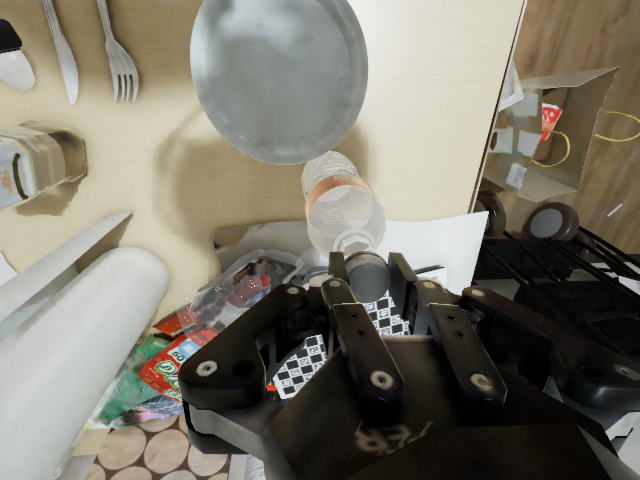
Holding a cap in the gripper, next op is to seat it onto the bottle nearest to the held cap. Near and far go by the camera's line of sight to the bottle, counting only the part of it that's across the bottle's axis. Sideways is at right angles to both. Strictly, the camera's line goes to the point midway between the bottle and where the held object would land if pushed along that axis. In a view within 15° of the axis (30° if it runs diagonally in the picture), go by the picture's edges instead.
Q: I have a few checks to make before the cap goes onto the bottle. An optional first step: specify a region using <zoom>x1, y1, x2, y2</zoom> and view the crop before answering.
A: <zoom>310, 190, 430, 310</zoom>
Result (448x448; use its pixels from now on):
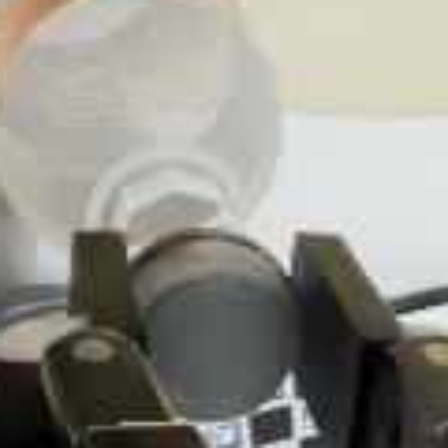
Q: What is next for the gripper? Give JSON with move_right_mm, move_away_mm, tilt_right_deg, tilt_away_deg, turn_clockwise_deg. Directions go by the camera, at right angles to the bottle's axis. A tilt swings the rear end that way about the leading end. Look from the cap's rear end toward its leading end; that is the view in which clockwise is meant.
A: {"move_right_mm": 0.3, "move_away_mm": 5.0, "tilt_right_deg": 0, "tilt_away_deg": 9, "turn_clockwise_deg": 0}
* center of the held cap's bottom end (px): [201, 316]
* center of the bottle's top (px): [175, 242]
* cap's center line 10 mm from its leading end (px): [212, 345]
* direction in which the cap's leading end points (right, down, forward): [-0.02, -0.32, 0.95]
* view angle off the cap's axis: 27°
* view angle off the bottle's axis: 33°
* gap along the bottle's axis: 30.5 mm
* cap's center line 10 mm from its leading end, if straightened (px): [215, 353]
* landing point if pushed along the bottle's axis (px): [165, 221]
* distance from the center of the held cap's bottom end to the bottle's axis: 5.1 mm
